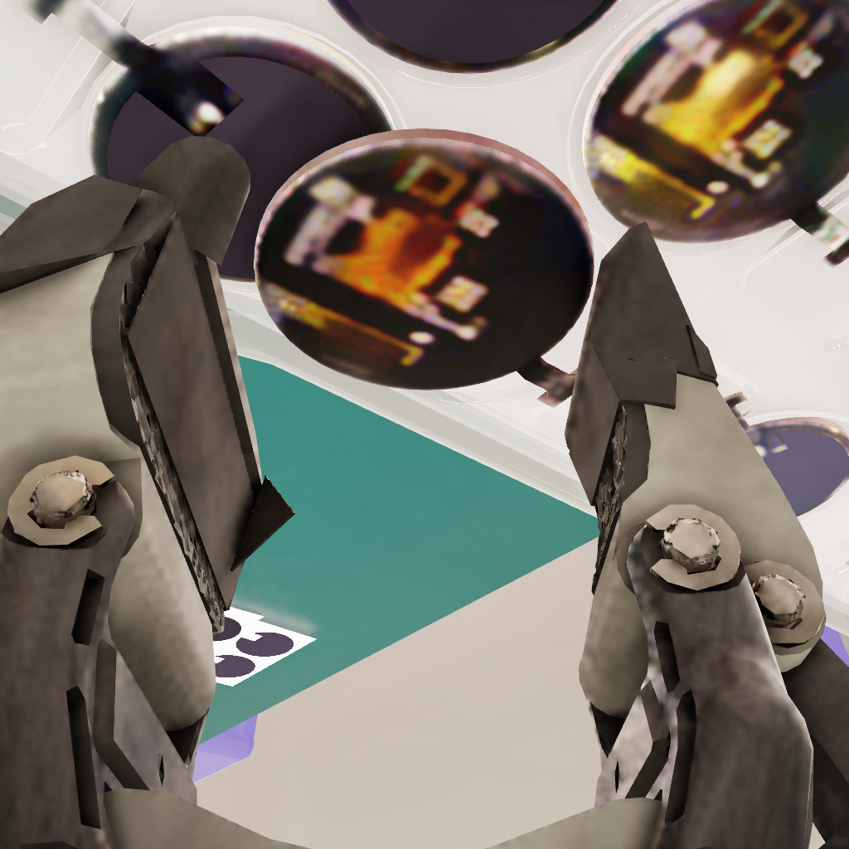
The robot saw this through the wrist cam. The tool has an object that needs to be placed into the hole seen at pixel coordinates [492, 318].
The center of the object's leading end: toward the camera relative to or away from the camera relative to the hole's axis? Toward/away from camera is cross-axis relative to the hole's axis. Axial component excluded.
toward

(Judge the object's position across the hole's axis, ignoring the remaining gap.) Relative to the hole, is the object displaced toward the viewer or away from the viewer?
Toward the viewer

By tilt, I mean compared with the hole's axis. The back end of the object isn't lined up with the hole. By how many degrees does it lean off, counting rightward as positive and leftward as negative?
-4.6°

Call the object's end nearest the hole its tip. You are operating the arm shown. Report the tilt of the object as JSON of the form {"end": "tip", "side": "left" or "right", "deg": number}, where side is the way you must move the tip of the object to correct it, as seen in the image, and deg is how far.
{"end": "tip", "side": "left", "deg": 4.6}
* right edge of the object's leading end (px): (593, 253)
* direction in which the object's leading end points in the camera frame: [0.01, -0.80, 0.61]
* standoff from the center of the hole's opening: 22 mm
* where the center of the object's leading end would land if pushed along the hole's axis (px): (413, 165)
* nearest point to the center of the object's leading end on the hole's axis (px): (508, 416)
